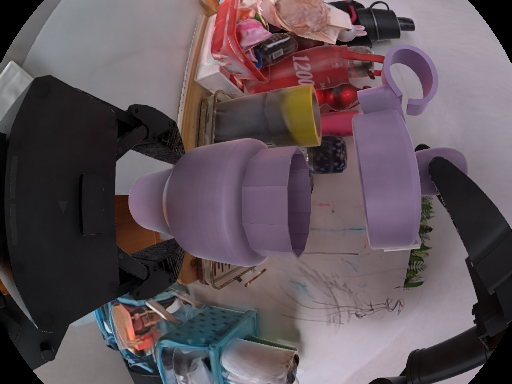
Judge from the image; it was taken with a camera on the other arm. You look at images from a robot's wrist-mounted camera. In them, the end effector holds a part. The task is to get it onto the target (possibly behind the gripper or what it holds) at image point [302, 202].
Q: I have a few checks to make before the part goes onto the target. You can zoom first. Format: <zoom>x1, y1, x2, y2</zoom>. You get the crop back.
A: <zoom>200, 50, 460, 310</zoom>
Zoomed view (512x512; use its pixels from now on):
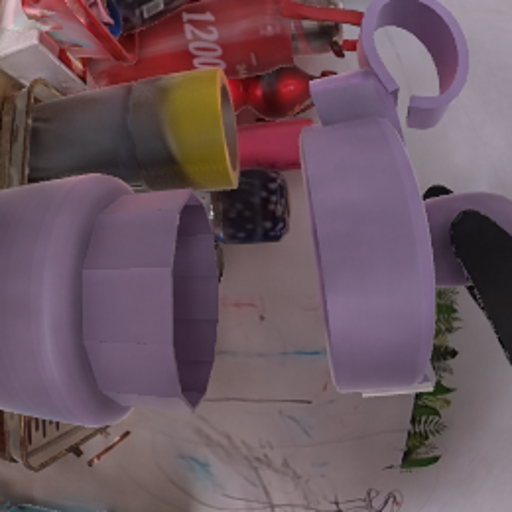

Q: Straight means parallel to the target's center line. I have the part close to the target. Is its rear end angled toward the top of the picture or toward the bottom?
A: Top

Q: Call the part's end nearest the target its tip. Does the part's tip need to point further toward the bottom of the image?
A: No

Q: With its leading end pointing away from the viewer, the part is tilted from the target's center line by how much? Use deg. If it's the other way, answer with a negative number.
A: 11

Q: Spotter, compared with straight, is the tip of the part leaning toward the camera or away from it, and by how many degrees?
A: Away from the camera, 11°

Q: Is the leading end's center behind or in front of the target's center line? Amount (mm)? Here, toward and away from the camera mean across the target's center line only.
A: Hard to tell from this view: somewhere between 9 mm in front and 4 mm behind. A closer look or another angle would help.

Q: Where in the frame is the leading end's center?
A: (327, 259)

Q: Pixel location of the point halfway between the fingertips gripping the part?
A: (438, 202)

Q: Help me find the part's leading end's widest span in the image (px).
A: 266 px

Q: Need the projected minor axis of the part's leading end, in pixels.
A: 22 px

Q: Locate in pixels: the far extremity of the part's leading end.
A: (335, 261)

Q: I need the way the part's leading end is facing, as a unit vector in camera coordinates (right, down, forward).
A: [-0.79, 0.12, 0.59]

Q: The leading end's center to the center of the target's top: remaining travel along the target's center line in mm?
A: 42 mm

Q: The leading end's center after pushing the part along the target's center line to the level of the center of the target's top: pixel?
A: (198, 262)

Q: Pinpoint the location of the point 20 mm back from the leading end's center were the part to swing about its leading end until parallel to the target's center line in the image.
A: (387, 258)
